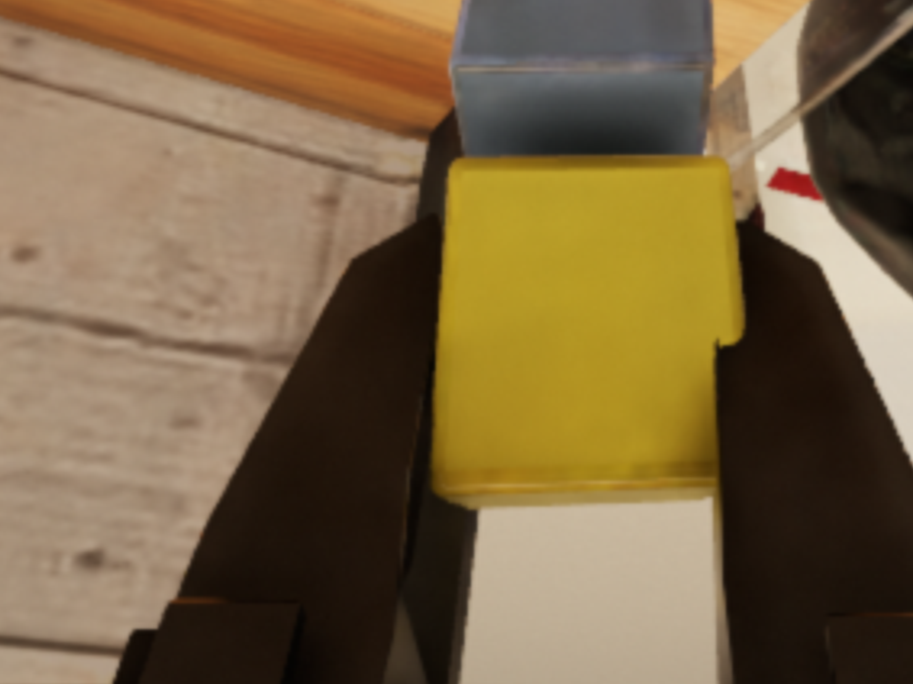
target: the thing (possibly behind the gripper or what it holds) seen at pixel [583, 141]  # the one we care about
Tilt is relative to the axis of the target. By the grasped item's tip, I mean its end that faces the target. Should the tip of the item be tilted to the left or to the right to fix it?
The tip should be tilted to the right.

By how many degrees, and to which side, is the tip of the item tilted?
2° to the left

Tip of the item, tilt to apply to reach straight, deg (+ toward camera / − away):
-14°

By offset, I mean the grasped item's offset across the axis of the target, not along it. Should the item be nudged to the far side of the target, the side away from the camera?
No
